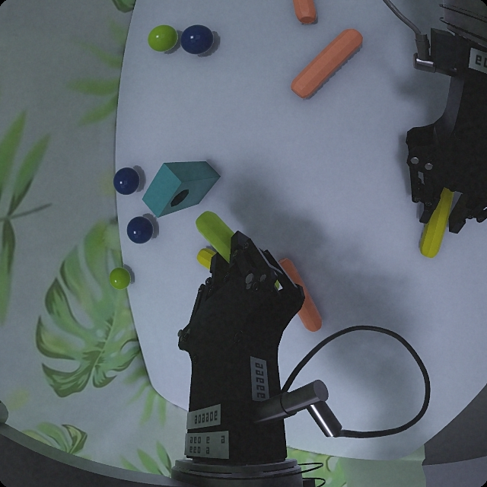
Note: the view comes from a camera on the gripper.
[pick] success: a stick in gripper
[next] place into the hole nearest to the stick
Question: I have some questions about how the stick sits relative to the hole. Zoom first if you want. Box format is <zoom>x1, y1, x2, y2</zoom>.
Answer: <zoom>150, 160, 250, 260</zoom>
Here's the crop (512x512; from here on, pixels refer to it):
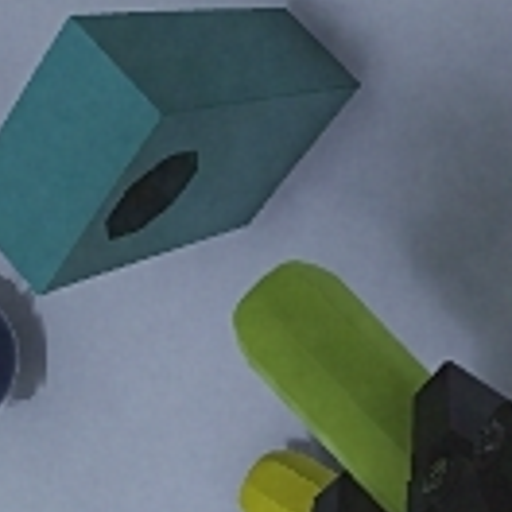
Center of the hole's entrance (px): (152, 195)
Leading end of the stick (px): (263, 289)
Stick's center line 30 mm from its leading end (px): (392, 426)
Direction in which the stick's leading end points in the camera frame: [-0.69, -0.72, 0.02]
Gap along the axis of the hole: 26 mm
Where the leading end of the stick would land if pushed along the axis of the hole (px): (160, 178)

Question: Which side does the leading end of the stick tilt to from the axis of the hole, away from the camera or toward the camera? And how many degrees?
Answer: 0°

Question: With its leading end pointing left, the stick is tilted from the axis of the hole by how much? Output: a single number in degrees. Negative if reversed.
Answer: 1

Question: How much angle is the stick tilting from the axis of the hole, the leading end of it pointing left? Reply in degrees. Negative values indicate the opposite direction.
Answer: 1
